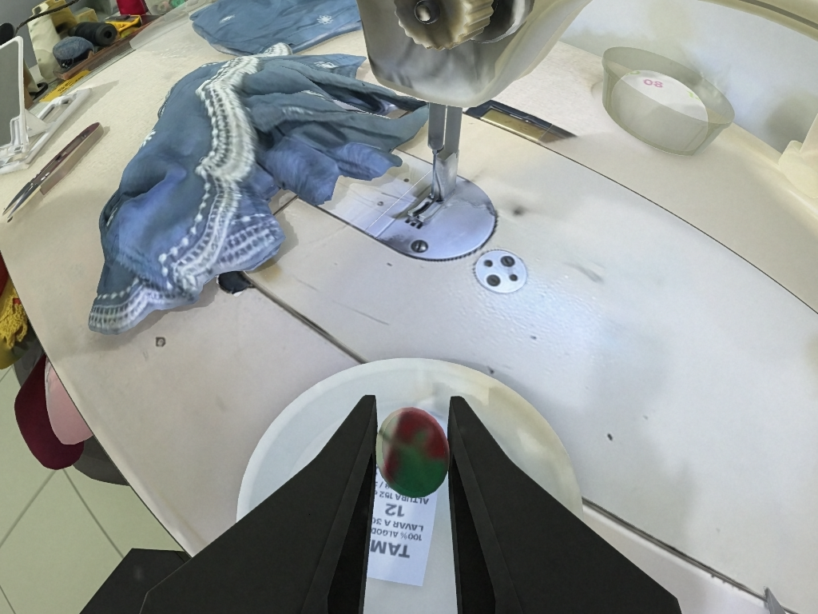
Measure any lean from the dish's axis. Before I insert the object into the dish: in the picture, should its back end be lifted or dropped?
Lifted
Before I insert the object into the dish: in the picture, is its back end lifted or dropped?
Dropped
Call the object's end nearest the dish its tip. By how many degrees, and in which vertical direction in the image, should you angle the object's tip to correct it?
7° down
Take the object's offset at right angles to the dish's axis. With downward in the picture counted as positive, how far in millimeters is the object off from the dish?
-16 mm
